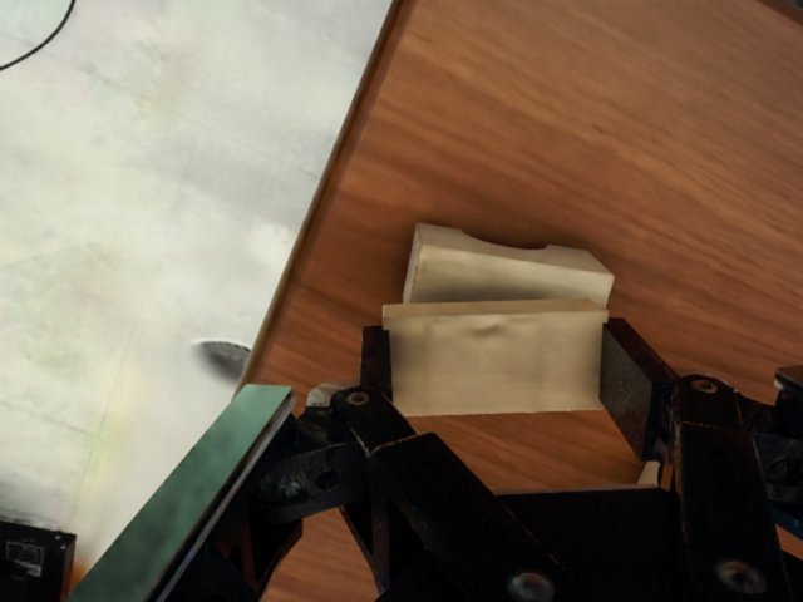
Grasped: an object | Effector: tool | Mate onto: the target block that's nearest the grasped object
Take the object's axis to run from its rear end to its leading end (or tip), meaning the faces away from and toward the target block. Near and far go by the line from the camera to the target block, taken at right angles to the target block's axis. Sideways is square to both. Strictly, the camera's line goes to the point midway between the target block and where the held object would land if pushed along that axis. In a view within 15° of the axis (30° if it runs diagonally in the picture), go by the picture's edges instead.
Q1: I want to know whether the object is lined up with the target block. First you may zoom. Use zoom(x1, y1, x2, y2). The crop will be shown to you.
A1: zoom(290, 120, 730, 560)
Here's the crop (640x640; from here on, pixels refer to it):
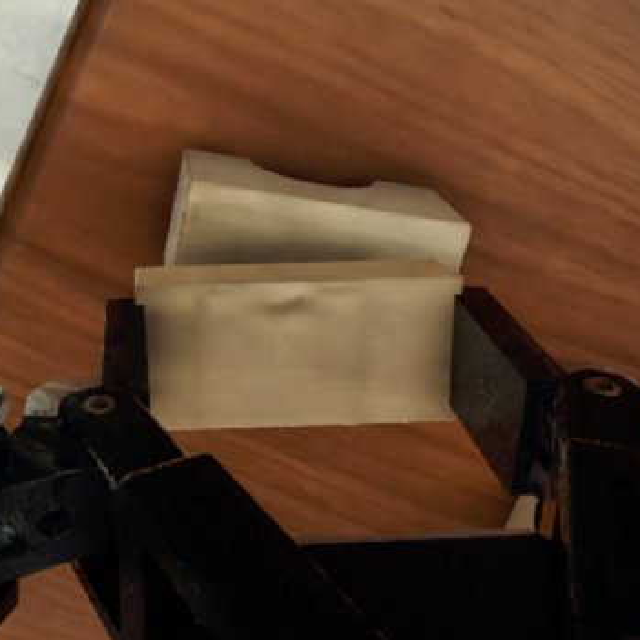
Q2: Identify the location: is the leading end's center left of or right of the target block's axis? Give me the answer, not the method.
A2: Left
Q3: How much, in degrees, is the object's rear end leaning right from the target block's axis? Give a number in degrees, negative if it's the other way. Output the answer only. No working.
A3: 4
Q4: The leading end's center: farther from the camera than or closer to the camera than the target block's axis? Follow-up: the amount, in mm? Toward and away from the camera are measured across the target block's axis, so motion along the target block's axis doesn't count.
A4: 4.3 mm farther
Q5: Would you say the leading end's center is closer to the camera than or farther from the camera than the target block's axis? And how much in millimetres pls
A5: 4.3 mm farther
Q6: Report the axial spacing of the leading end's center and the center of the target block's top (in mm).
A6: 14.5
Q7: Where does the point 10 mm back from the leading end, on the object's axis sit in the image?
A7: [294, 346]
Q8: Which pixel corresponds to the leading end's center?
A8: [286, 331]
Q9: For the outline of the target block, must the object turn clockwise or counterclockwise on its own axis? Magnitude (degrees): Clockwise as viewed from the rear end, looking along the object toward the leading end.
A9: 11 degrees clockwise
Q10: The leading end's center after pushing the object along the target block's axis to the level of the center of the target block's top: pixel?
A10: [275, 302]
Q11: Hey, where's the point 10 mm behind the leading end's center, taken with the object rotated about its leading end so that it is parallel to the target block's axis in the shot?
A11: [293, 353]
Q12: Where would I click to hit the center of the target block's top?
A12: [318, 265]
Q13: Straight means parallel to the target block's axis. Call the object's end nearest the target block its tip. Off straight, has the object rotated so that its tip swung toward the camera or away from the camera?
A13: Away from the camera
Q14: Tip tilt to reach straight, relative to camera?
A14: 8° toward the camera.
